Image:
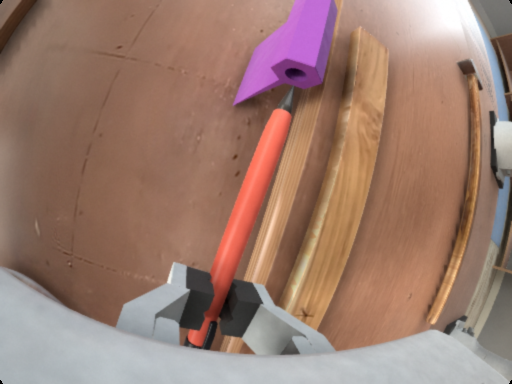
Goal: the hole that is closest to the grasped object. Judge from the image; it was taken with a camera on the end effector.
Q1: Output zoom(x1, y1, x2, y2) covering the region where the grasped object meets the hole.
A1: zoom(240, 60, 350, 170)
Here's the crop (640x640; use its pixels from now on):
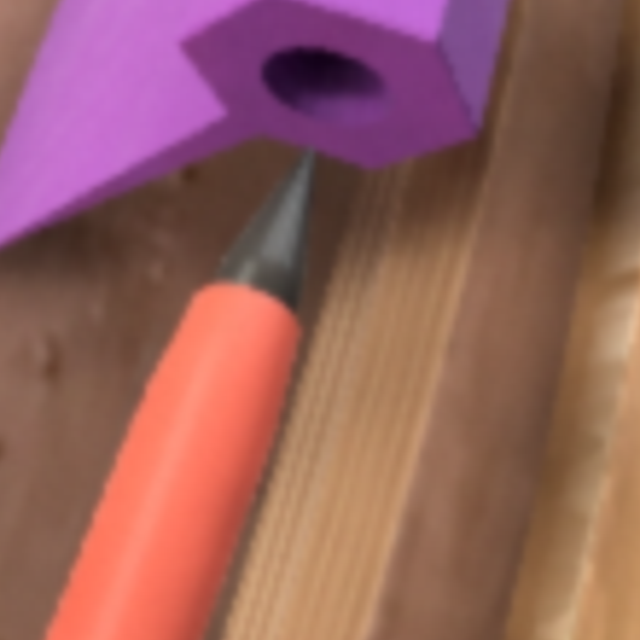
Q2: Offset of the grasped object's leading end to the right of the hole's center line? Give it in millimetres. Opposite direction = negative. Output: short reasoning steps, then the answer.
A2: Leading end at (311, 149), hole at (327, 87)
Gap along the axis ≈ 5.3 mm
Pushed straight in, it lands at (328, 90)
Its miss has a component of 2.3 px to the right
Scale that way ≈ 14.13 px/mm
Offset = 2.3 / 14.13 = 0.2 mm
So: 0.2
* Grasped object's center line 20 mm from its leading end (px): (218, 392)
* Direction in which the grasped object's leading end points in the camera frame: [0.35, -0.94, 0.04]
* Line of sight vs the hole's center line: 57°
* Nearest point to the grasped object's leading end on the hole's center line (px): (309, 146)
